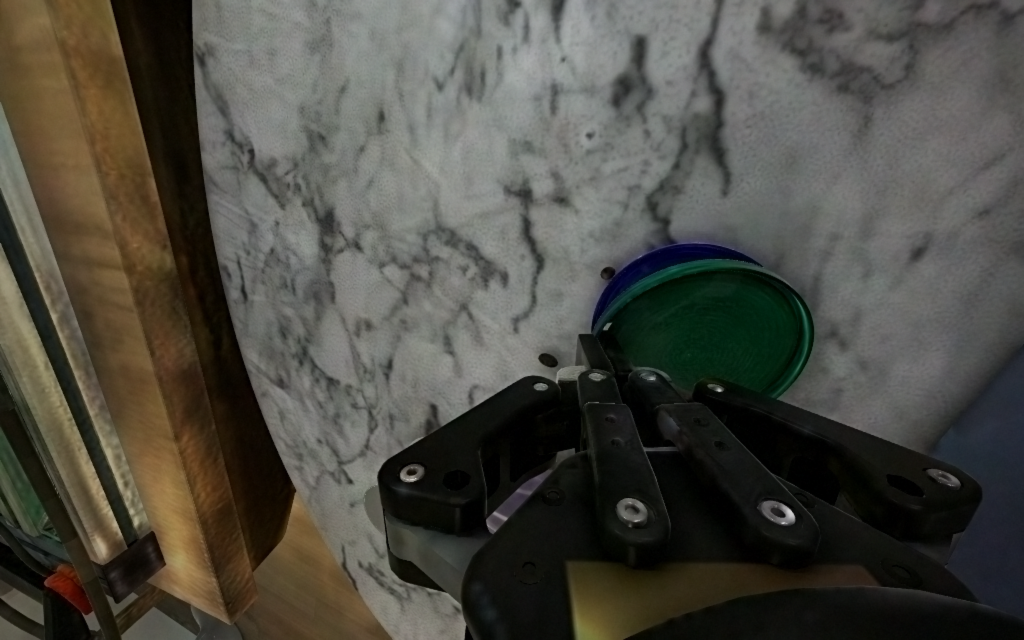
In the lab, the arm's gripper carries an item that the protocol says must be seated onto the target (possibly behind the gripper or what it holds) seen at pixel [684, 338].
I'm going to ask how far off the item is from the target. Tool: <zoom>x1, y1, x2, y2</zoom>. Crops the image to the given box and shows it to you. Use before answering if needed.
<zoom>480, 160, 830, 510</zoom>
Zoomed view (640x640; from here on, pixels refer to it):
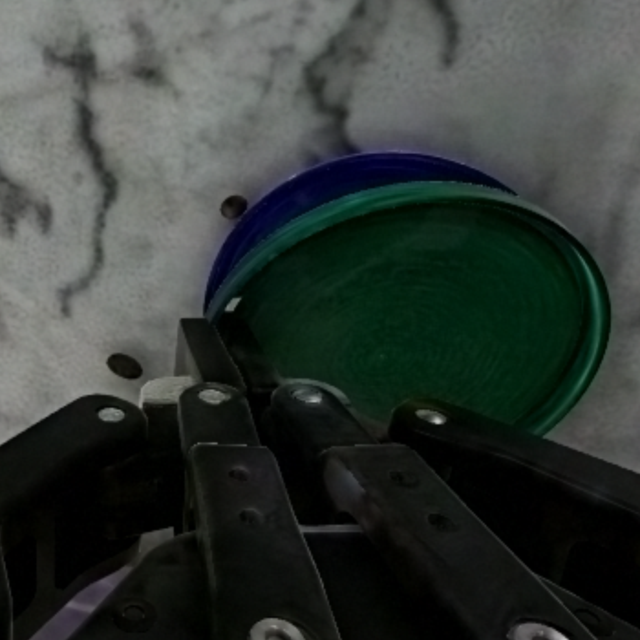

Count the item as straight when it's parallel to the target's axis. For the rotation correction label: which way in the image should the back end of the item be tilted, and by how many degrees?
Left, 7°

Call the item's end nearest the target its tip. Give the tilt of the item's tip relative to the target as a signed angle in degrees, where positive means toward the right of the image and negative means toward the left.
-7°

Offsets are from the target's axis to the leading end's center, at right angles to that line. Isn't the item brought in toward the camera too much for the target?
Yes

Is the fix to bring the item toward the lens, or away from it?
Away from the lens, 1.2 mm.

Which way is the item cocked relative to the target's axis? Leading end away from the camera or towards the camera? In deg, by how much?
towards, 18°

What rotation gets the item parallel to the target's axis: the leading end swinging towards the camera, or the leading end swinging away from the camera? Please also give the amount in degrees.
away, 18°

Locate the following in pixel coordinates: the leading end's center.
[382, 350]

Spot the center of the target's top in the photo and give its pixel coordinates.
[374, 325]

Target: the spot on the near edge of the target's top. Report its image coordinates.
[340, 158]

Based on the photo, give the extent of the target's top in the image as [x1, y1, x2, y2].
[203, 153, 577, 474]

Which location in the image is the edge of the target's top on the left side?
[205, 351]

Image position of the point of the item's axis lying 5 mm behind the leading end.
[387, 363]

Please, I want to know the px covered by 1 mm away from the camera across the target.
3.6

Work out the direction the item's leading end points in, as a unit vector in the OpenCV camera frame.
[0.10, -0.57, 0.82]

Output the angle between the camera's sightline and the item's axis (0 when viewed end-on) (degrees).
42°

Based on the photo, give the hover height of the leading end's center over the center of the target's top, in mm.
19.1 mm

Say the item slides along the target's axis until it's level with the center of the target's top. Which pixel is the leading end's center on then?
[375, 320]
